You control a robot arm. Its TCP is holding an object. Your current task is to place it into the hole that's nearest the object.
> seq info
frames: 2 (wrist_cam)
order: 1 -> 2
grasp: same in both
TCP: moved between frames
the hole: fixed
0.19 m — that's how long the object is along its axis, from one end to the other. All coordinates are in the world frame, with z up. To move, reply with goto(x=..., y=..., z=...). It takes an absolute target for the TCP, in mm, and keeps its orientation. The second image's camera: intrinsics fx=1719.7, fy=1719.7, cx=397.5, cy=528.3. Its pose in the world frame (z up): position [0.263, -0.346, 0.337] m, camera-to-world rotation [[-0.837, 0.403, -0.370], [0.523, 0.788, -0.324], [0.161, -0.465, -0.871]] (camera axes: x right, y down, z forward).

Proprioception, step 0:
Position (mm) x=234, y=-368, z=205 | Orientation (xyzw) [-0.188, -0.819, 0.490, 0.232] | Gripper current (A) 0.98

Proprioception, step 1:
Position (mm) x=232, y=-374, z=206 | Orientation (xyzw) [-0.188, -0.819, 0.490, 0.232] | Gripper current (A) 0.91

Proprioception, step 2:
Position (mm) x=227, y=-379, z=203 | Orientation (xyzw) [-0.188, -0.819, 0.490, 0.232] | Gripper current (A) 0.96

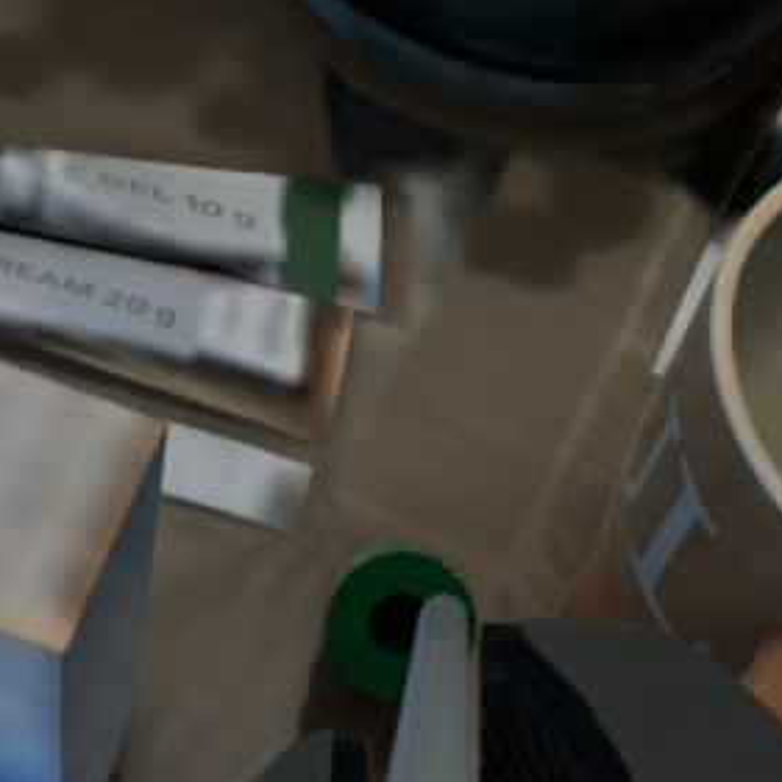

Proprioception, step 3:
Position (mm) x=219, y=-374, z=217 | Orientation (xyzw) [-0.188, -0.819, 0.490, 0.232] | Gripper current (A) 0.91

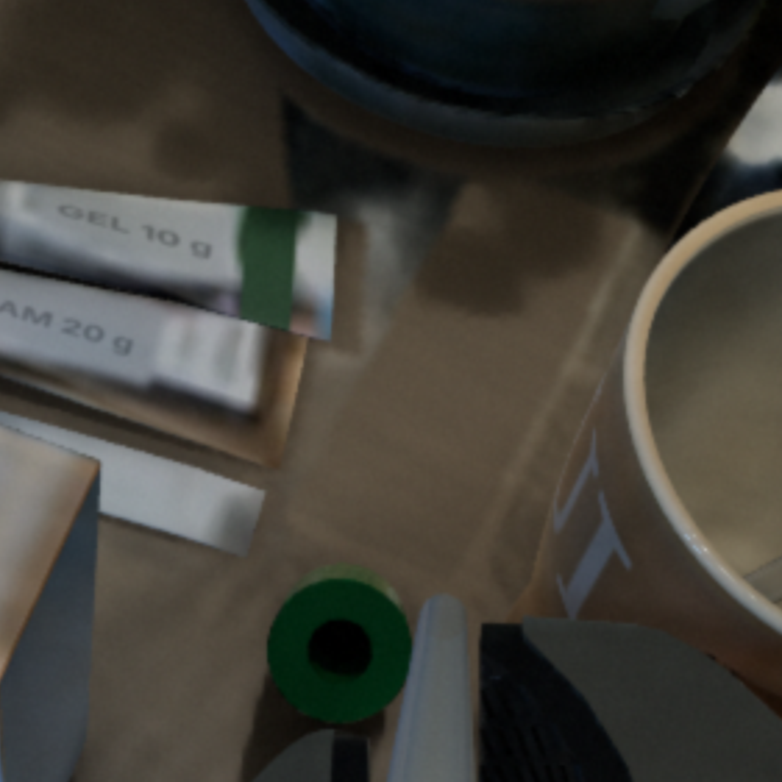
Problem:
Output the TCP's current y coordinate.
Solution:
-374 mm
